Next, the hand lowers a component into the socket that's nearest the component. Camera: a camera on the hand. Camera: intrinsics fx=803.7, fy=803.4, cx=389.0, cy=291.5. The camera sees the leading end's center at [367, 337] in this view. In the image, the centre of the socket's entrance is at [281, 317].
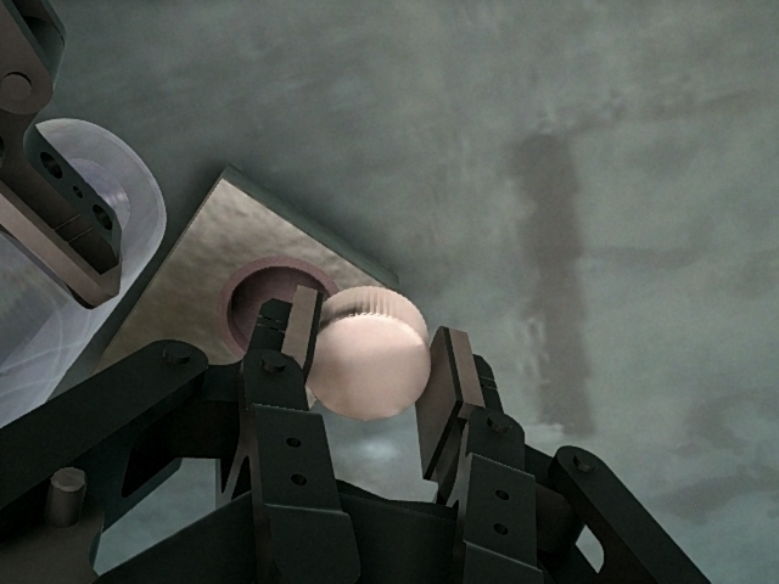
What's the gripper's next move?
Tilt the component's tail end 5 degrees to the near side, pivoting on its leading end. Shift the component 25.9 mm left and 21.2 mm to the far side. Then push it straight in.
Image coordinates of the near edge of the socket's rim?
[287, 266]
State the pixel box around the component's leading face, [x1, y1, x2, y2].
[307, 283, 428, 387]
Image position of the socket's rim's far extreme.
[276, 365]
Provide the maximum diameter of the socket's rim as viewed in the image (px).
110 px
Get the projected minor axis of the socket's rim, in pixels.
99 px
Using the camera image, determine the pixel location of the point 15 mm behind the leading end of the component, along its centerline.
[367, 368]
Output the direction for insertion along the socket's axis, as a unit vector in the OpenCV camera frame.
[-0.03, -0.37, 0.93]
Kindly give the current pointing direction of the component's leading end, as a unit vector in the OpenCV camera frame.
[-0.01, -0.46, 0.89]
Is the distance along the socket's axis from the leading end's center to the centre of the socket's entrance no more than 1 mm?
No
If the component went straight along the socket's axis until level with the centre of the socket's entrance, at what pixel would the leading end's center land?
[367, 268]
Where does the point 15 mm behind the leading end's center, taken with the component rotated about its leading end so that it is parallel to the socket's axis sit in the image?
[368, 363]
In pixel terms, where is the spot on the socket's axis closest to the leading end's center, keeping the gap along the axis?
[262, 395]
